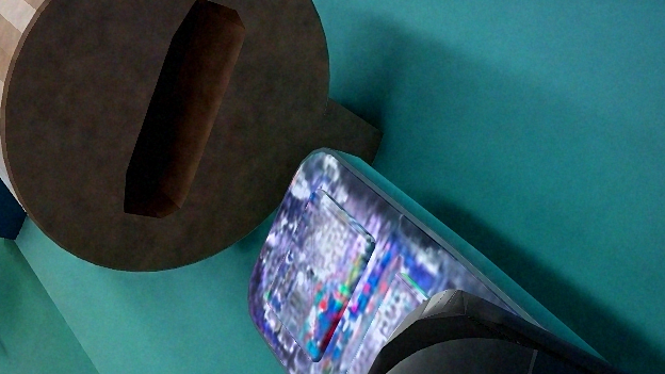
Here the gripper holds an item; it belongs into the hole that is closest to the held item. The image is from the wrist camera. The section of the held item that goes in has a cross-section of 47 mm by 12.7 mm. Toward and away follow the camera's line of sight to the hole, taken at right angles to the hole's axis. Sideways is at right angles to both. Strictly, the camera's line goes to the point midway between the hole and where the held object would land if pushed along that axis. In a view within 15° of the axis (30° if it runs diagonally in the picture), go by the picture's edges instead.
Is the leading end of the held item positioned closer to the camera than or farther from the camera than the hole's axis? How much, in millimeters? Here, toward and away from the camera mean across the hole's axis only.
32.5 mm farther
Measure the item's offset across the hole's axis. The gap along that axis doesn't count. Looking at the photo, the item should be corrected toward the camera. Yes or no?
Yes
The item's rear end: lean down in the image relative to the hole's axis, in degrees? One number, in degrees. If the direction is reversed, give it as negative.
5
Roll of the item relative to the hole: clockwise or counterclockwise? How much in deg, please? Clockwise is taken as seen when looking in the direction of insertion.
0 degrees
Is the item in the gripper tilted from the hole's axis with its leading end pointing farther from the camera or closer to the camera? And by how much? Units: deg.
5 degrees farther
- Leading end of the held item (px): (287, 223)
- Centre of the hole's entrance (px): (182, 114)
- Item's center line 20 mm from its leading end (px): (324, 263)
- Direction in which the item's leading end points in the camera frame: [-0.41, -0.46, 0.79]
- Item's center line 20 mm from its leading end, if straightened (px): (334, 261)
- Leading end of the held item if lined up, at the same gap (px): (213, 138)
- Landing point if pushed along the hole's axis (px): (255, 197)
